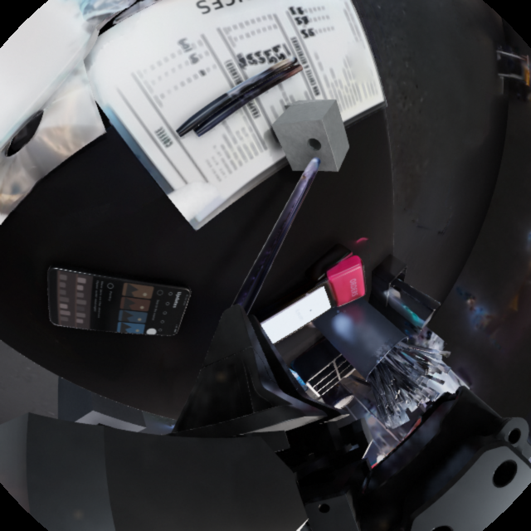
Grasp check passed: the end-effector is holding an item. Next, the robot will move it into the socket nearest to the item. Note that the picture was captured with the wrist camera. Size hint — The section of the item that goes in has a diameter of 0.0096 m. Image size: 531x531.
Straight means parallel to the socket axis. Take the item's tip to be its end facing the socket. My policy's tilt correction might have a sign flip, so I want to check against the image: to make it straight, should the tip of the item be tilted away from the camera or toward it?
The tip should be tilted toward the camera.
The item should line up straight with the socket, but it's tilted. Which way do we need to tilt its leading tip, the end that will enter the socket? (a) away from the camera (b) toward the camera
b
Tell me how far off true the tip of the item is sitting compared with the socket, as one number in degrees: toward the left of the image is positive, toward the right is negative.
2°
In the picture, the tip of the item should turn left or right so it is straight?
right
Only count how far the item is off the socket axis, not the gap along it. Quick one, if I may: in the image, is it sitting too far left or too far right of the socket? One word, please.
right
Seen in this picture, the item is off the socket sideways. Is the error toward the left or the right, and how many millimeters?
Toward the right, 8.8 mm
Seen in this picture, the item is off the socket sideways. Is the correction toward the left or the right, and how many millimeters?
Toward the left, 8.8 mm
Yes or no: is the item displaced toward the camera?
No
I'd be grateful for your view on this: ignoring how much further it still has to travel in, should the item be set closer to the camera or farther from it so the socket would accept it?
closer
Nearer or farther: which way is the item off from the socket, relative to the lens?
Farther
